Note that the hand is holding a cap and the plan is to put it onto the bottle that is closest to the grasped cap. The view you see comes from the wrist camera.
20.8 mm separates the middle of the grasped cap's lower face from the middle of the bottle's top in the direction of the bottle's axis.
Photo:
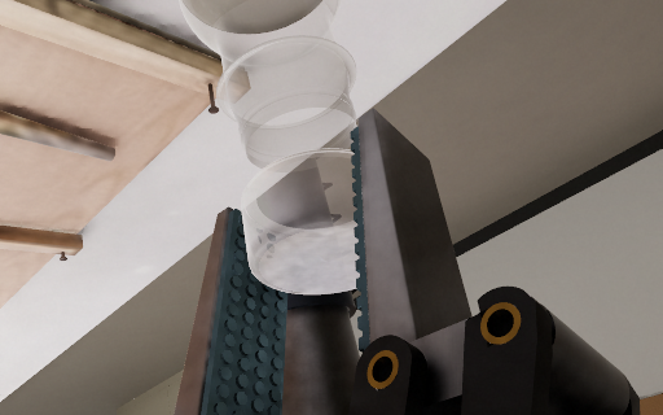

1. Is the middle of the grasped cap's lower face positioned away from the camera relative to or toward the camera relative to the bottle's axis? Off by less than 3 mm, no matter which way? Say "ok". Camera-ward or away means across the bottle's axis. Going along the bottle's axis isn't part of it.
ok
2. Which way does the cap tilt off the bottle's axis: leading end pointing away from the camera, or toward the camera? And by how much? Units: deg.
8° away
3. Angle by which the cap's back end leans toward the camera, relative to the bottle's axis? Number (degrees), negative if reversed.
8
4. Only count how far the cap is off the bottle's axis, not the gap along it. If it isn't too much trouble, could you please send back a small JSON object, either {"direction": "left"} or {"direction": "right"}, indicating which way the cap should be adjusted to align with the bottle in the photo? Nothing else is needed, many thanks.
{"direction": "left"}
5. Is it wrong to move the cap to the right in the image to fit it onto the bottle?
Yes
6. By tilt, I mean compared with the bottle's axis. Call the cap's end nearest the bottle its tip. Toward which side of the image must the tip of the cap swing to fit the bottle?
Left
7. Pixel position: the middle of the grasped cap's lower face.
(320, 196)
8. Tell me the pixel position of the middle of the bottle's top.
(300, 133)
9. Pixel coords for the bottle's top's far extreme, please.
(307, 161)
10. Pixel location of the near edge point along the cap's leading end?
(309, 147)
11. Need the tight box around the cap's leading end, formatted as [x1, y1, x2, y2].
[240, 145, 398, 236]
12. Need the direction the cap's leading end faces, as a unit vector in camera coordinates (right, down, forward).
[-0.12, -0.83, 0.54]
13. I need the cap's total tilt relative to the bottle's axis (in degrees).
10
